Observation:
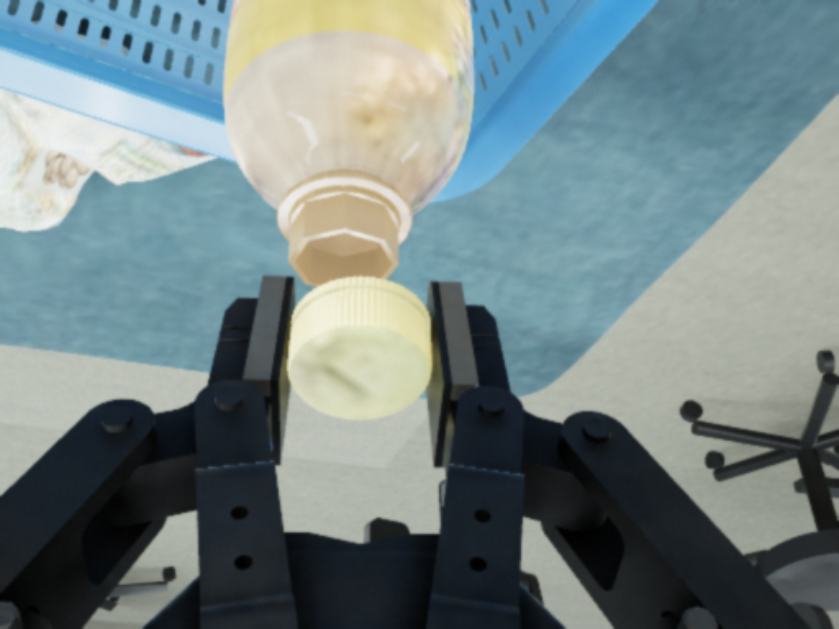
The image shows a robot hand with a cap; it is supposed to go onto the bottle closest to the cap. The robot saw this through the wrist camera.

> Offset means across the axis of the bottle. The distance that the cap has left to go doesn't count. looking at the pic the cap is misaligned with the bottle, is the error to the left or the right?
to the right

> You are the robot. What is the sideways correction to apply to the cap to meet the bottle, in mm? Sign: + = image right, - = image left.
-4.1 mm

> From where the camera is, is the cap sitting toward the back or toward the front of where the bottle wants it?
front

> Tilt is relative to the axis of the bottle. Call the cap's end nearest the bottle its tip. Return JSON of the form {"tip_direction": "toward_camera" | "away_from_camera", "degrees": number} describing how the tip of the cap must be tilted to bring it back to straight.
{"tip_direction": "toward_camera", "degrees": 14}

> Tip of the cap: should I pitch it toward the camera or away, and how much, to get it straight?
Toward, 14°

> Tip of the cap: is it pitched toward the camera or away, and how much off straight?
Away, 14°
